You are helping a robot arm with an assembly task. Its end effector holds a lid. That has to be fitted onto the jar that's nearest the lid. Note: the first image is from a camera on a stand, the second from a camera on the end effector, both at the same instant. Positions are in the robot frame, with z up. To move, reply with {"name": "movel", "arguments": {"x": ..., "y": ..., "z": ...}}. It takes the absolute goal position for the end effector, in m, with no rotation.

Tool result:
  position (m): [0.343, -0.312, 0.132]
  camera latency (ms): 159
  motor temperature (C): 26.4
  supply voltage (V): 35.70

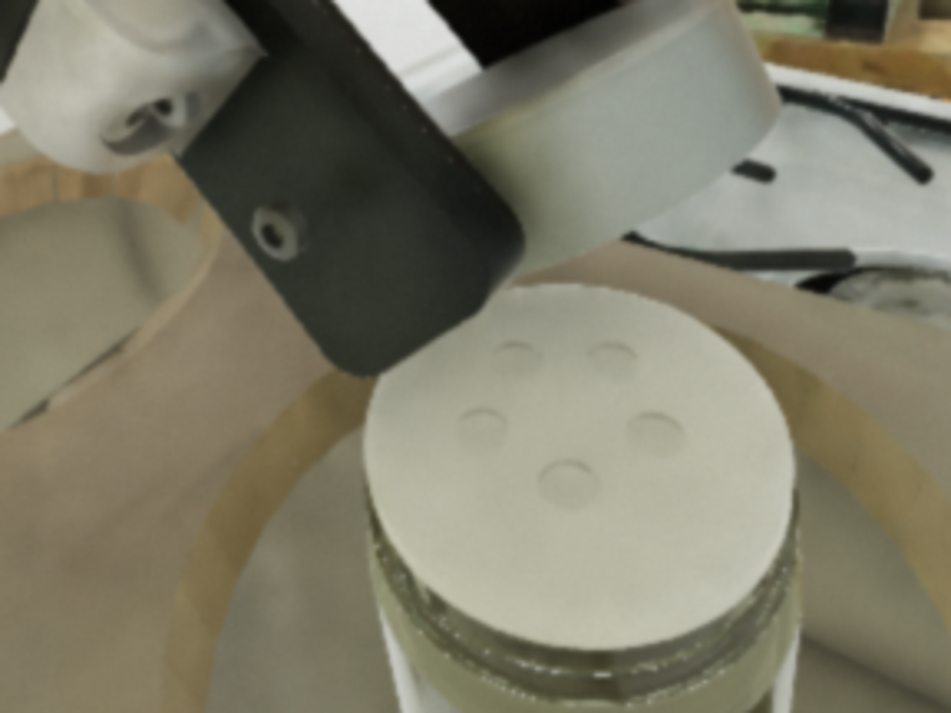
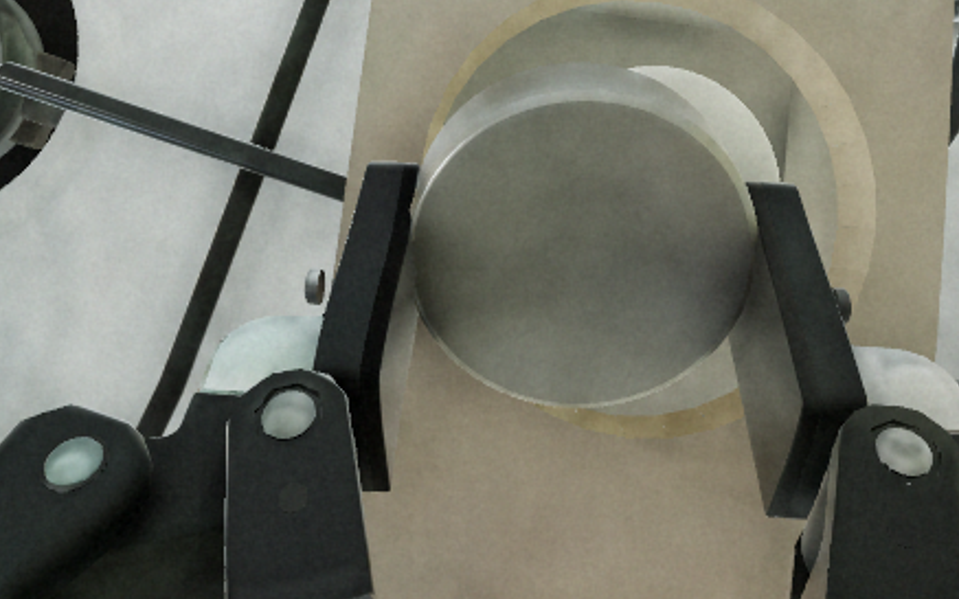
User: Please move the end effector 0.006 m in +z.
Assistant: {"name": "movel", "arguments": {"x": 0.343, "y": -0.312, "z": 0.138}}

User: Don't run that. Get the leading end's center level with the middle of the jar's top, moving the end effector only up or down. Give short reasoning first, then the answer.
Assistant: Now at [0.343, -0.312, 0.132]
Move by [0.000, 0.000, -0.015]
x: 0.343 + 0.000 = 0.343
y: -0.312 + 0.000 = -0.312
z: 0.132 - 0.015 = 0.117
Answer: {"name": "movel", "arguments": {"x": 0.343, "y": -0.312, "z": 0.117}}
